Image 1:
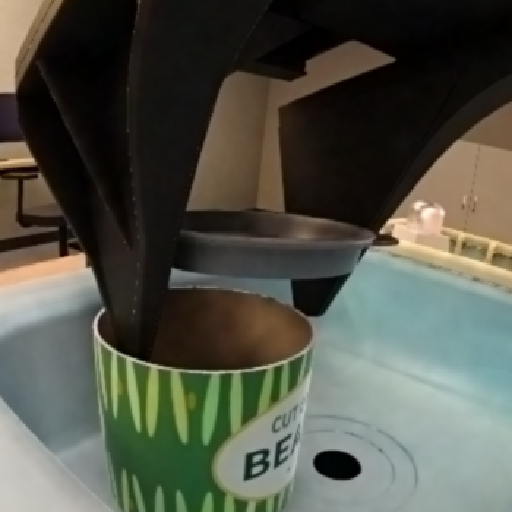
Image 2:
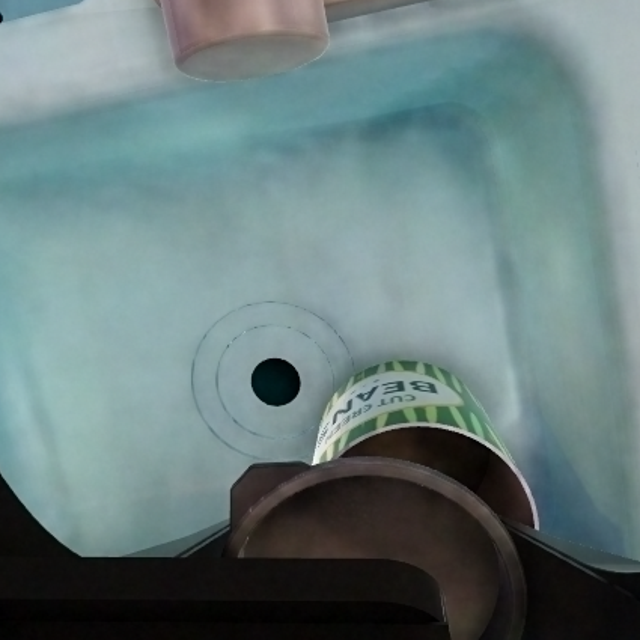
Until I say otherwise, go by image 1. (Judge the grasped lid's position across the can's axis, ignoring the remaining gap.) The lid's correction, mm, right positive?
-11.7 mm
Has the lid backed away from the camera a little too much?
Yes
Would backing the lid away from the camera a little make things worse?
Yes
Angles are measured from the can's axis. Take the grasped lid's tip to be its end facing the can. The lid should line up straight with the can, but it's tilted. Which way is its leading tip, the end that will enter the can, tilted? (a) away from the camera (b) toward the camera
b
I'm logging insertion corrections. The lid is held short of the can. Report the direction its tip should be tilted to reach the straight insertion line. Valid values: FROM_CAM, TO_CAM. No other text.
FROM_CAM
